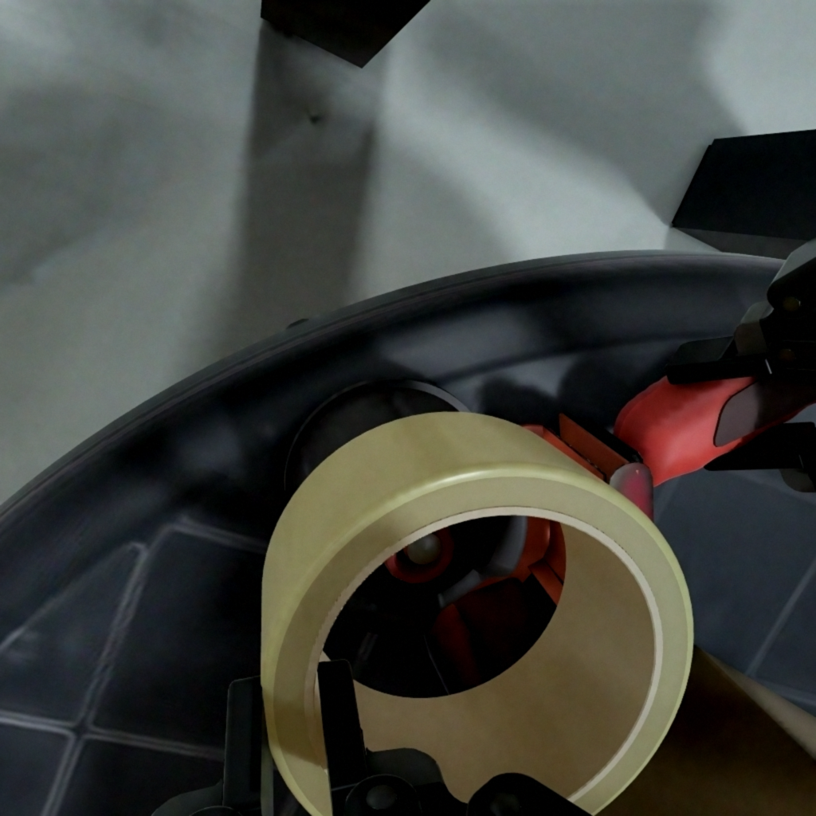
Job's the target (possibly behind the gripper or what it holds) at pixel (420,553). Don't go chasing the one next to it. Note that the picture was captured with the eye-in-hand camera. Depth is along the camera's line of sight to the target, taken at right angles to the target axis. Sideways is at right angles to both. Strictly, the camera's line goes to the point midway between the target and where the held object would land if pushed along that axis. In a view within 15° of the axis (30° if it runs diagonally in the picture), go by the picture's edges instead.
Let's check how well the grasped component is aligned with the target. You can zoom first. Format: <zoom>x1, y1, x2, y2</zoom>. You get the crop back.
<zoom>210, 366, 660, 816</zoom>
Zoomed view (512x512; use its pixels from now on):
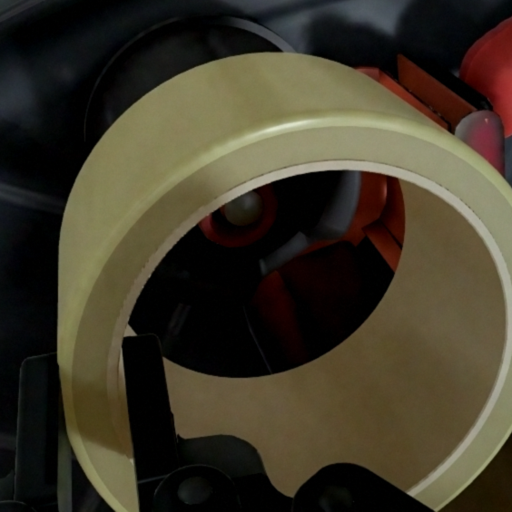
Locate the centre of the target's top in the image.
(238, 213)
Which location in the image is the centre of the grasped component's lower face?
(260, 241)
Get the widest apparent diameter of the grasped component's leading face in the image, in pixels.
395
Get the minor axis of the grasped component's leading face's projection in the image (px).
349
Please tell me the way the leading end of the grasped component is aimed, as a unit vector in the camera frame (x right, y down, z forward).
[-0.19, -0.23, 0.95]
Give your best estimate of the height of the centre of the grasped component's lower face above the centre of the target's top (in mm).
22.9
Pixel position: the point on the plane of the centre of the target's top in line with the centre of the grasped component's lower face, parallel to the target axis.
(239, 198)
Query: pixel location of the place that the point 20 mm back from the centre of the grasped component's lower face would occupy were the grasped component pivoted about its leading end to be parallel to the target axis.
(283, 288)
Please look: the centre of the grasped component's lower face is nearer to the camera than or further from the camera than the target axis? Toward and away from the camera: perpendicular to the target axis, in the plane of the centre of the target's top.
nearer
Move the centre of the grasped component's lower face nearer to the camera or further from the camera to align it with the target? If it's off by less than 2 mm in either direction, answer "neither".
further
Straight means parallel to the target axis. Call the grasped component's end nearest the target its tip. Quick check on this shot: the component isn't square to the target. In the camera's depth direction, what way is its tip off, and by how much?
Away from the camera, 5°
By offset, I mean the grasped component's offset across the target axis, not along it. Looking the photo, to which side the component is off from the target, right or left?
Right
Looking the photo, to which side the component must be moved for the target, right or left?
Left
